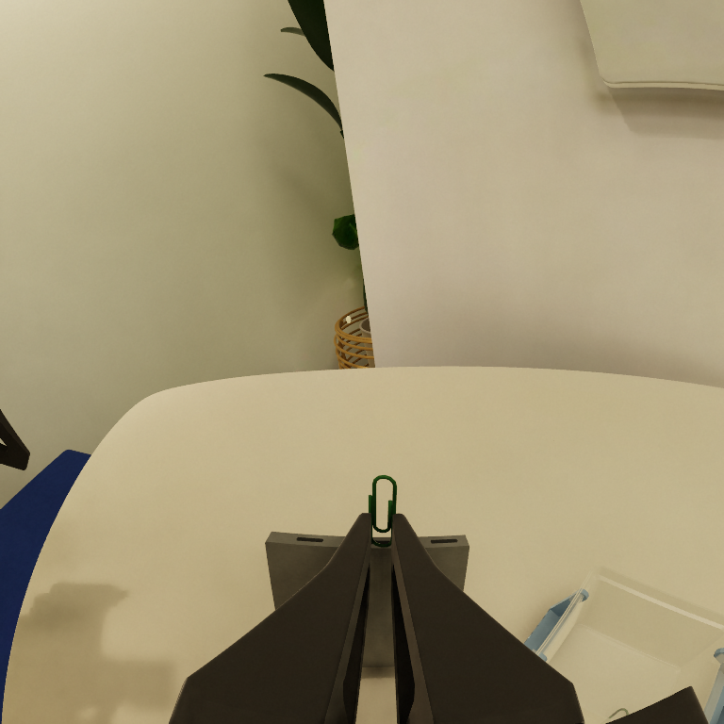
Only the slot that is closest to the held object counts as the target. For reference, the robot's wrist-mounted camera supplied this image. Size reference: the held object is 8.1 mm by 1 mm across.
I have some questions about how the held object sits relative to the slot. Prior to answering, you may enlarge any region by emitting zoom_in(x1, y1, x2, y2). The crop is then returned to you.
zoom_in(320, 460, 450, 590)
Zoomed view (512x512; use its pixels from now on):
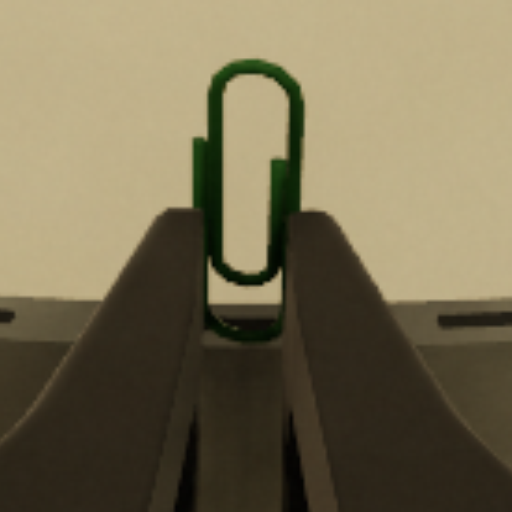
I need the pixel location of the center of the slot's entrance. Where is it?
[225, 324]
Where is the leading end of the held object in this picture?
[243, 342]
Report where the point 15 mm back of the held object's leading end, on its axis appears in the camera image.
[245, 209]
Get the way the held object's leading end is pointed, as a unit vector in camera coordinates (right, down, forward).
[0.02, 0.94, 0.33]
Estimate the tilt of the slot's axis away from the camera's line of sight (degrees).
58
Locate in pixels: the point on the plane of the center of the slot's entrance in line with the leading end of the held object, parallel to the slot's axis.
[242, 366]
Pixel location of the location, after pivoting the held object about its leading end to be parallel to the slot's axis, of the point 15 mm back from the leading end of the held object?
[245, 180]
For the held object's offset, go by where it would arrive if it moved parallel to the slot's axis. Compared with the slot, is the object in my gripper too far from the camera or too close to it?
It's too close to the camera.
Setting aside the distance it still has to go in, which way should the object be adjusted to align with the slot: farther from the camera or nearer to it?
Farther
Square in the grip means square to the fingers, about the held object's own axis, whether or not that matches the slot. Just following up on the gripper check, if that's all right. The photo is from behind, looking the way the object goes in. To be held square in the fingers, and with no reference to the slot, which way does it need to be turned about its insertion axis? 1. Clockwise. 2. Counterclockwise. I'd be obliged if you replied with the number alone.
2
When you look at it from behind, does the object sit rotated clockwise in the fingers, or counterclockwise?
clockwise
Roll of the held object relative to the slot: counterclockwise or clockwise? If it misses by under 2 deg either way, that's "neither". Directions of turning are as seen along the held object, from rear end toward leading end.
Clockwise
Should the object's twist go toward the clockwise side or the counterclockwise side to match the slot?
counterclockwise
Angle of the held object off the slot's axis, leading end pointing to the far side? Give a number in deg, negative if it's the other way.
+15
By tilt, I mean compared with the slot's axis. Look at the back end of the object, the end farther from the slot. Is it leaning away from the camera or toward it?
Toward it
